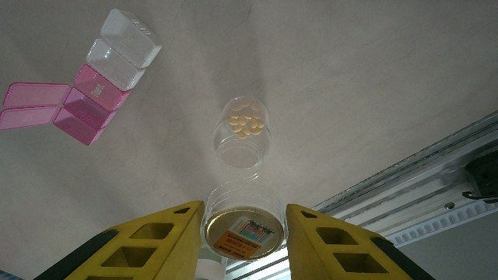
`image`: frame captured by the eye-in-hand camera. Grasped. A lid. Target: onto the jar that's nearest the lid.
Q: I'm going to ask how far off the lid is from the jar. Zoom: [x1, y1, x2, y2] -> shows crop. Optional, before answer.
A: [180, 90, 350, 260]
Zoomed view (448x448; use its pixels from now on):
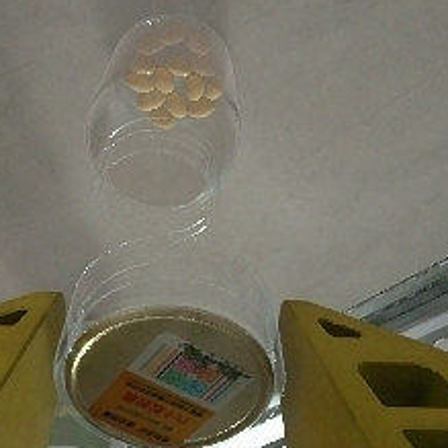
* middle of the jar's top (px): (154, 201)
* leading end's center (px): (172, 316)
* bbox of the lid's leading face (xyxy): [71, 235, 274, 384]
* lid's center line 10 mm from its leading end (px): (170, 361)
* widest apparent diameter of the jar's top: 128 px
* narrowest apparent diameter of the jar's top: 104 px
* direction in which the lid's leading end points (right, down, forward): [0.03, -0.45, 0.89]
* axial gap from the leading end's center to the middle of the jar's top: 38.2 mm
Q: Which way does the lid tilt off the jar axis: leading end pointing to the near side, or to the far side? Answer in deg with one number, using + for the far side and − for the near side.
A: 2
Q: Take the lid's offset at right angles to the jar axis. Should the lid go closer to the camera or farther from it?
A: Farther
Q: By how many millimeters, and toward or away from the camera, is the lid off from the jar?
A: 1.7 mm toward the camera.
